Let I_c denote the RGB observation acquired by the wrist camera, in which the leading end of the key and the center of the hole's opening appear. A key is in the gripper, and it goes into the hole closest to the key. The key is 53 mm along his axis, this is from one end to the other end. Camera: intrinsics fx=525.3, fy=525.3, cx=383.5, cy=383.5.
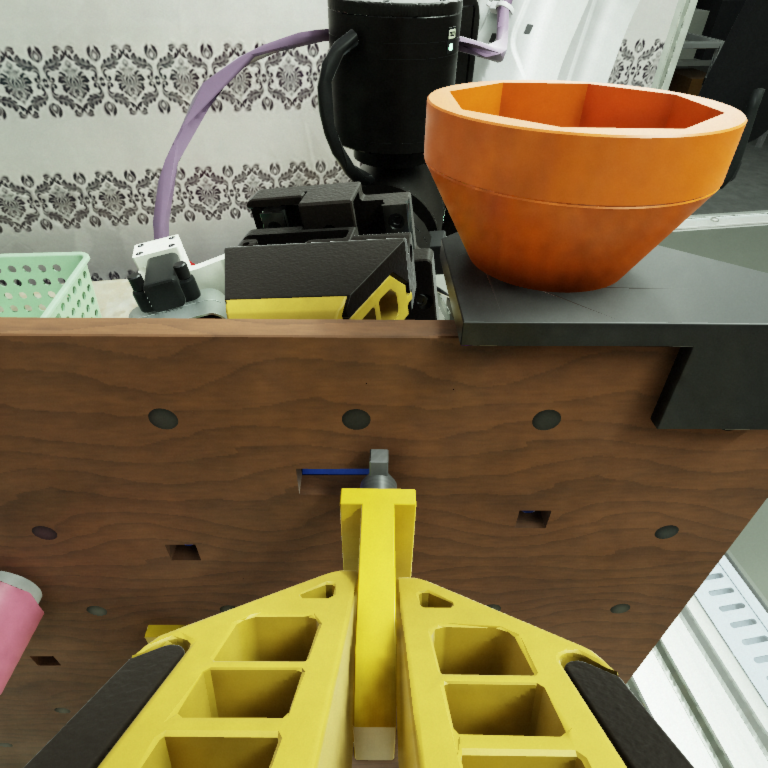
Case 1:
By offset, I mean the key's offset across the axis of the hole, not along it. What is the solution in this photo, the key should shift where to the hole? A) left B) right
A

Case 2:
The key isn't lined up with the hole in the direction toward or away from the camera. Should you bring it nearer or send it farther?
Farther

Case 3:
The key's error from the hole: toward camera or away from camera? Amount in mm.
Toward camera, 5.4 mm.

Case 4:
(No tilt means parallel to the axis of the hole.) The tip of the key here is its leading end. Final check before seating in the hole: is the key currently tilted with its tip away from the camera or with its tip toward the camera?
It is tilted with its tip 3° away from the camera.

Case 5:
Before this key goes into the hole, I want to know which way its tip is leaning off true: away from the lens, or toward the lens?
Away from the lens

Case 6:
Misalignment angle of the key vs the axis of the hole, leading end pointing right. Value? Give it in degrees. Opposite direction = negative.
1
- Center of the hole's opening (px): [336, 481]
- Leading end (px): [378, 474]
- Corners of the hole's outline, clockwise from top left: [296, 469], [374, 469], [374, 493], [299, 493]
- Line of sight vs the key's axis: 46°
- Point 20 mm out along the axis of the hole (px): [330, 558]
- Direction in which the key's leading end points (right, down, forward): [0.00, -0.60, 0.80]
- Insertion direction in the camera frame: [-0.01, -0.64, 0.77]
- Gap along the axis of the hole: 2.1 mm
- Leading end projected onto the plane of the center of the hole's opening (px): [378, 467]
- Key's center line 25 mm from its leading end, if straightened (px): [379, 576]
